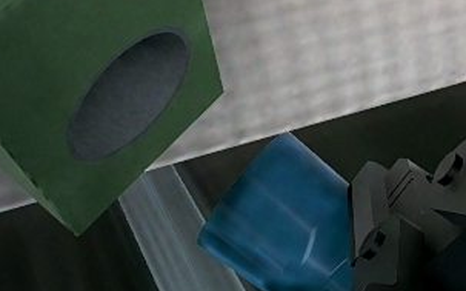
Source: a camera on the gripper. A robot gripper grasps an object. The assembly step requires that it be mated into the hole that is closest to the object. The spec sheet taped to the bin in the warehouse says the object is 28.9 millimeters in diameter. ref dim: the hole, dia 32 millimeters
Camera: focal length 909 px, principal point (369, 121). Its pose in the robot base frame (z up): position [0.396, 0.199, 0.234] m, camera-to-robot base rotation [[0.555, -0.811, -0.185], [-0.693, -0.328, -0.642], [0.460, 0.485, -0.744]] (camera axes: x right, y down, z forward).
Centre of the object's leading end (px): (243, 186)
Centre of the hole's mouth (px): (132, 95)
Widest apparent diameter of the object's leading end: 145 px
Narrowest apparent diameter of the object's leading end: 19 px
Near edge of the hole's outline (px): (102, 71)
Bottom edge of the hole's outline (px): (81, 154)
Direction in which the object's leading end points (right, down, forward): [-0.79, -0.61, 0.07]
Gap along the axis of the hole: 3.17 cm
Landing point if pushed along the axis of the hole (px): (131, 96)
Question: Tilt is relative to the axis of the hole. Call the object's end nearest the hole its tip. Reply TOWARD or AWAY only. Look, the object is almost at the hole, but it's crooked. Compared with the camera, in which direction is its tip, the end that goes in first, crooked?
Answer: TOWARD
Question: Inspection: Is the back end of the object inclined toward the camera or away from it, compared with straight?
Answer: The back end is inclined 10° away from the camera.
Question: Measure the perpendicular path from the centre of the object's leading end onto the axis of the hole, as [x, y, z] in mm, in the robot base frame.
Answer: [0.1, 0.0, 0.0]
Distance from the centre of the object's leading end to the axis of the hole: 0.01 cm
